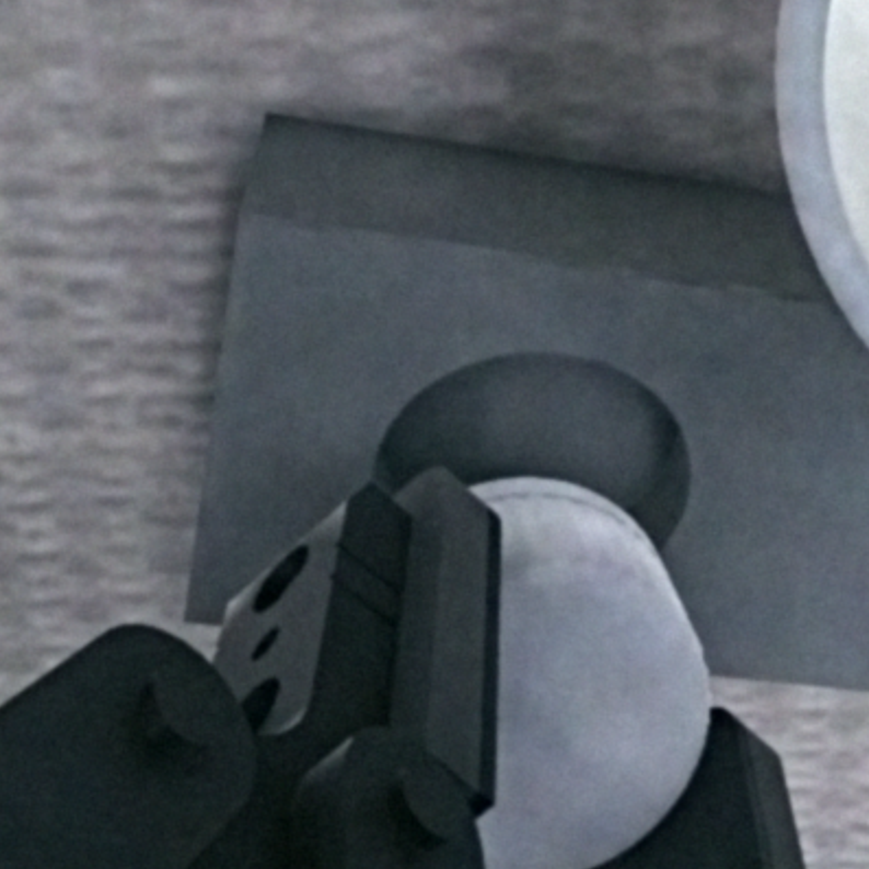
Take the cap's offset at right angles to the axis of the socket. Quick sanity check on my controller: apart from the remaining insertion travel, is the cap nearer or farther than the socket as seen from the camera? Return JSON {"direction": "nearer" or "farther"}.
{"direction": "farther"}
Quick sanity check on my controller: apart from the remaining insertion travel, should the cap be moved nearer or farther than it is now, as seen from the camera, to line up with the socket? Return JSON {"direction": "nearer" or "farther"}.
{"direction": "nearer"}
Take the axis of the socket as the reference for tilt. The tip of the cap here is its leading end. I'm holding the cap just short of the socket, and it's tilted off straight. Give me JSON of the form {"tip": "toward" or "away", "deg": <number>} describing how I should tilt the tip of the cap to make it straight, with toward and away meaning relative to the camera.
{"tip": "toward", "deg": 15}
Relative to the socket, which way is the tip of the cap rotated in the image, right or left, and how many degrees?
Left, 8 degrees
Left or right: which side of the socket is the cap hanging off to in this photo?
left
